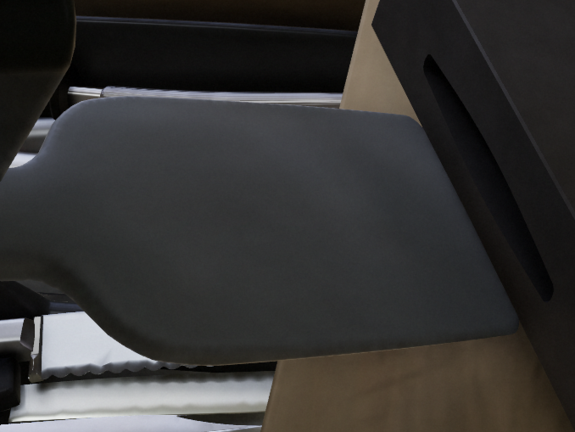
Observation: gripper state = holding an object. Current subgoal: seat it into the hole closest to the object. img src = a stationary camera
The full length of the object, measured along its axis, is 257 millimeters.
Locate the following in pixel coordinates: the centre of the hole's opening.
[484, 170]
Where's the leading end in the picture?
[468, 217]
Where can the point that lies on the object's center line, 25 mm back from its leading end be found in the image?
[349, 220]
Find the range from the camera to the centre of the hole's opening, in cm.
26.5 cm
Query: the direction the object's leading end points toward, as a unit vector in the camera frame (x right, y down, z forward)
[0.85, -0.01, 0.53]
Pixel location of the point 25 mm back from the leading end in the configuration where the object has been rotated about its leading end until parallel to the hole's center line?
[345, 229]
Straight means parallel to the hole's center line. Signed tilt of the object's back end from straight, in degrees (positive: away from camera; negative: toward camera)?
-5°
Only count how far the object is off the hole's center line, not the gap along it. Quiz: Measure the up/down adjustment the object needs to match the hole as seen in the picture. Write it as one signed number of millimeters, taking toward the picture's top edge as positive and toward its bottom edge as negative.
+8.4 mm
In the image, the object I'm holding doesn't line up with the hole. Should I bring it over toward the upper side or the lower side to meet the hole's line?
upper
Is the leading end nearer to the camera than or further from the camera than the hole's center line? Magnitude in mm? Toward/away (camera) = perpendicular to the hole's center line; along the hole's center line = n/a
2.7 mm further
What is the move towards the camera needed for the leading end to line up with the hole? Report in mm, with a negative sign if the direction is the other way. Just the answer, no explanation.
2.7
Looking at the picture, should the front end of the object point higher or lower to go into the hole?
higher
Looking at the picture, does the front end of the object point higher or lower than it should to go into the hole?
lower
